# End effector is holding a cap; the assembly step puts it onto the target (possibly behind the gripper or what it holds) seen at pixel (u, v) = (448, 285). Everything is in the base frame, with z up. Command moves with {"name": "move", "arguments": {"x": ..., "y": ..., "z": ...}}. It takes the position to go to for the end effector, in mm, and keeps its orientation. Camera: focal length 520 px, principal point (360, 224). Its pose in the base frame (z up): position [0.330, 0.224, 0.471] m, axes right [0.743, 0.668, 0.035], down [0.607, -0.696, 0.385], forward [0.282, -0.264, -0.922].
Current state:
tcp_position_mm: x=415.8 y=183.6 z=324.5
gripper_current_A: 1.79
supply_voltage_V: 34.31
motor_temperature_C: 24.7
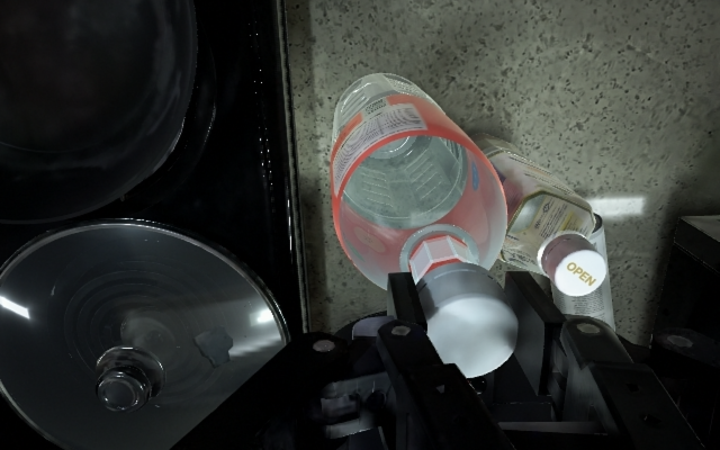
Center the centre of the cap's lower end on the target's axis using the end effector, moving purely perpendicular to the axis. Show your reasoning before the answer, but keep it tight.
Now at x=415.8 y=183.6 z=324.5
Move by x=5.2 y=-2.5 z=0.0
x: 415.8 + 5.2 = 421.0
y: 183.6 - 2.5 = 181.1
z: 324.5 + 0.0 = 324.5
=> {"name": "move", "arguments": {"x": 421.0, "y": 181.1, "z": 324.5}}
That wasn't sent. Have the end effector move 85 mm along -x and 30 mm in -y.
{"name": "move", "arguments": {"x": 330.8, "y": 153.6, "z": 324.5}}
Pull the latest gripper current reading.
1.79 A
